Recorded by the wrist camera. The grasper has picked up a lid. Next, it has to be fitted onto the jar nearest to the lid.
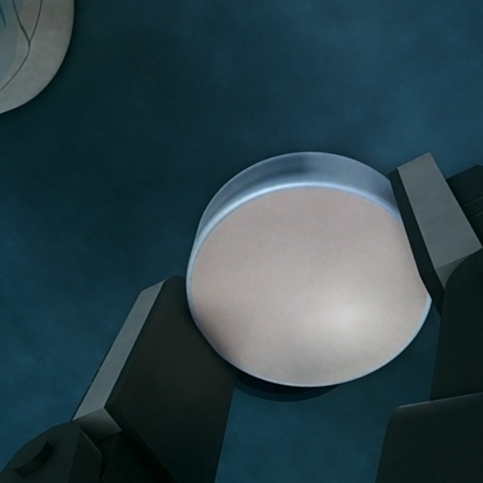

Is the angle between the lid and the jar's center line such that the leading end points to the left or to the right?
left
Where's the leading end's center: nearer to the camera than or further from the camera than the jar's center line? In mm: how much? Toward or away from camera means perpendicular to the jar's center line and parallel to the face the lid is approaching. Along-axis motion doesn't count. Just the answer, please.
17.2 mm nearer
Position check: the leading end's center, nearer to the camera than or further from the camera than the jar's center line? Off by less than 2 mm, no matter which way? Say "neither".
nearer
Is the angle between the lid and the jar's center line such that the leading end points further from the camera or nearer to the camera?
nearer
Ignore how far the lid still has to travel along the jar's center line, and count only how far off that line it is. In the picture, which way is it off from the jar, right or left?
right
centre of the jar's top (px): (278,323)
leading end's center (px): (306,258)
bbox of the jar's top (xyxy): [191, 237, 369, 402]
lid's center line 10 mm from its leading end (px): (307,289)
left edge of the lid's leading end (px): (196,232)
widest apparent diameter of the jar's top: 180 px
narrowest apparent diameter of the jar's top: 161 px
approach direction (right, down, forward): [0.20, -0.33, 0.92]
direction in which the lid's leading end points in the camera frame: [0.07, -0.53, 0.84]
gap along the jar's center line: 7.1 mm
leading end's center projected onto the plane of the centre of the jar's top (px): (309,247)
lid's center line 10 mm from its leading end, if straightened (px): (300,276)
